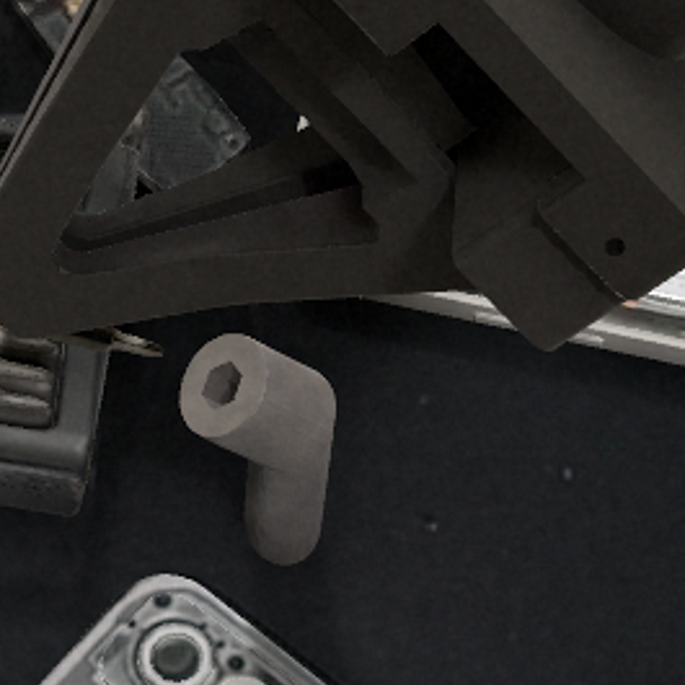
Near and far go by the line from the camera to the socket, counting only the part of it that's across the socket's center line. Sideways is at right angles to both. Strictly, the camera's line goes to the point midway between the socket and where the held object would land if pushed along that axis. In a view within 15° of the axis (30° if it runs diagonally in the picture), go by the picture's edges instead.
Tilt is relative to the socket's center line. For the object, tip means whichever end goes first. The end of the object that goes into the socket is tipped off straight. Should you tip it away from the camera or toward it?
away
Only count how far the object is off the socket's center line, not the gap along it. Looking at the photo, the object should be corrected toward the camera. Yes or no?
No
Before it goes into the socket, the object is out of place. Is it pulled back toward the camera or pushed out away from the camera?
Pulled back
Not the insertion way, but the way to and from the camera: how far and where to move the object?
4.0 mm farther from the camera
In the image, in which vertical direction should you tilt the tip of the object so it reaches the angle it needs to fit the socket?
Down
